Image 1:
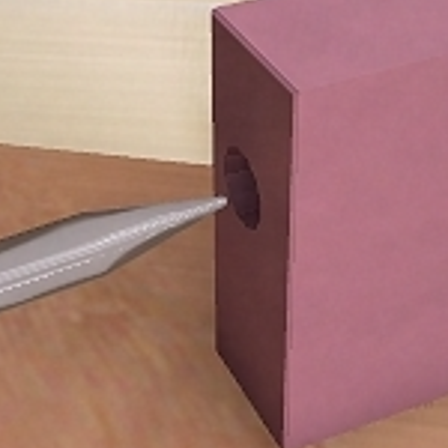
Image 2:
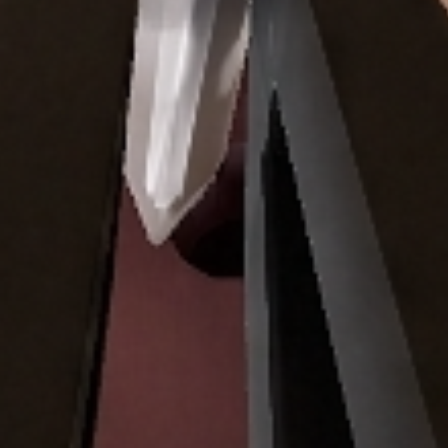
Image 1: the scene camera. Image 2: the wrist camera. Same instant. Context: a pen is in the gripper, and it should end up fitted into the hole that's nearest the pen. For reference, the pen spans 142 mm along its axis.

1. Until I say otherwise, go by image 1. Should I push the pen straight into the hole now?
No. Tilt the pen's tail end 3° toward the top of the picture and 14° to the near side, pivoting on its leading end. Shift the pen 6.3 mm to the far side. Then guide it straight in.
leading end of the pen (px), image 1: (225, 200)
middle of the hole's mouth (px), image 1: (242, 188)
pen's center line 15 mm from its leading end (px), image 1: (102, 241)
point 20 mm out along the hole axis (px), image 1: (88, 231)
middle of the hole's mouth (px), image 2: (227, 209)
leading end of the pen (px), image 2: (156, 239)
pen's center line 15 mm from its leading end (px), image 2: (169, 145)
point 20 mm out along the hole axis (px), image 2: (213, 135)
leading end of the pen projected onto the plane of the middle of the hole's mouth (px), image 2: (161, 253)
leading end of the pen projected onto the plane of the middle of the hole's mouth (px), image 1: (262, 189)
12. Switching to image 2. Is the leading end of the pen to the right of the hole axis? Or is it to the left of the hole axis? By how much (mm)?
left, 5.5 mm
